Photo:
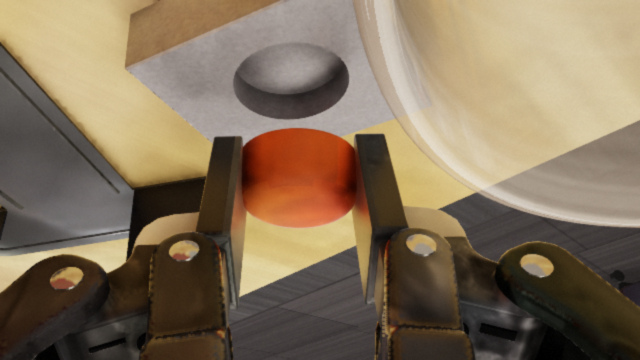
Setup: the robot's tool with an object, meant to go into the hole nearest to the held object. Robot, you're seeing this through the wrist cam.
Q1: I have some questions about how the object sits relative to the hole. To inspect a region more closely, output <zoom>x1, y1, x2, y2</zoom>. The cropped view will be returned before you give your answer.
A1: <zoom>160, 0, 450, 290</zoom>
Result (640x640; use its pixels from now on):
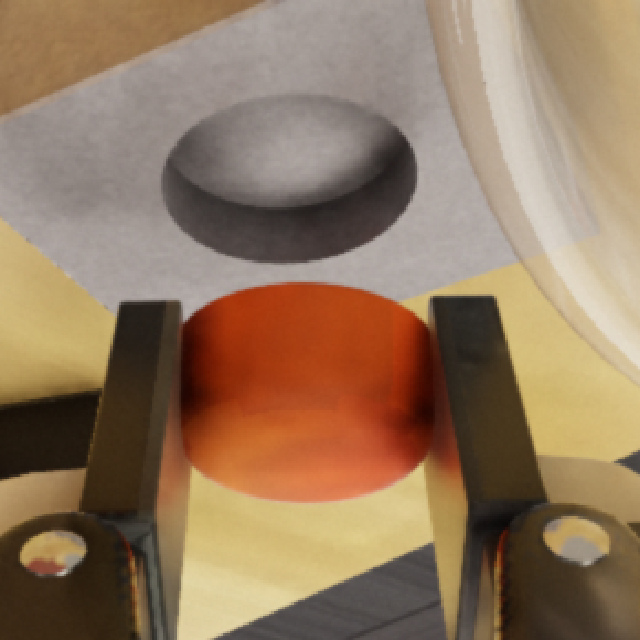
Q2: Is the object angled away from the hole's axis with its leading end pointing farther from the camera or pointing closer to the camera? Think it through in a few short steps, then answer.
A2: If it were straight, the object would be seen about 57° from end-on
It's seen about 61° from end-on
Its tail end leans 61 - 57 = 4° farther from the camera, so its leading end points closer to the camera
Final answer: Closer
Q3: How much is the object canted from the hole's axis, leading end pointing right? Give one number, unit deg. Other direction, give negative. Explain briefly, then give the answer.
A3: Leading end at [306, 347]
10 mm back along its center line: [305, 427]
If it were straight, that would be at [313, 423]
The difference has a component of 8.2 px left
At about 9.08 px/mm, that's 8.2 / 9.08 = 0.9 mm
Its tail end leans asin(0.9 / 10) = 5° that way, so its leading end points right
Final answer: 5
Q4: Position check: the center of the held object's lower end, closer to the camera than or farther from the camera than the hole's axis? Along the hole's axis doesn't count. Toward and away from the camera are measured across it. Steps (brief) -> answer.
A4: Leading end at [306, 347], hole at [290, 186]
Gap along the axis ≈ 22.3 mm
Pushed straight in, it lands at [292, 196]
Its miss has a component of 10.6 px farther from the camera
Scale that way ≈ 5.35 px/mm
Offset = 10.6 / 5.35 = 2.0 mm
Final answer: Farther
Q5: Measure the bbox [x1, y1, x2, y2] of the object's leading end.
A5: [175, 278, 436, 405]
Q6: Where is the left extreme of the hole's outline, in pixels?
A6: [162, 196]
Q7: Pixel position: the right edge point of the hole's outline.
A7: [417, 175]
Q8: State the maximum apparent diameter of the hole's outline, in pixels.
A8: 257 px
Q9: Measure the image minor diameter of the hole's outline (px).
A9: 169 px
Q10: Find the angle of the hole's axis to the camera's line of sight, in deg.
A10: 50 deg
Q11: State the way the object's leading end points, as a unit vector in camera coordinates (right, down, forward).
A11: [0.00, -0.89, 0.45]
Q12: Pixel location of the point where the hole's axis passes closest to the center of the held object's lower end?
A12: [303, 338]
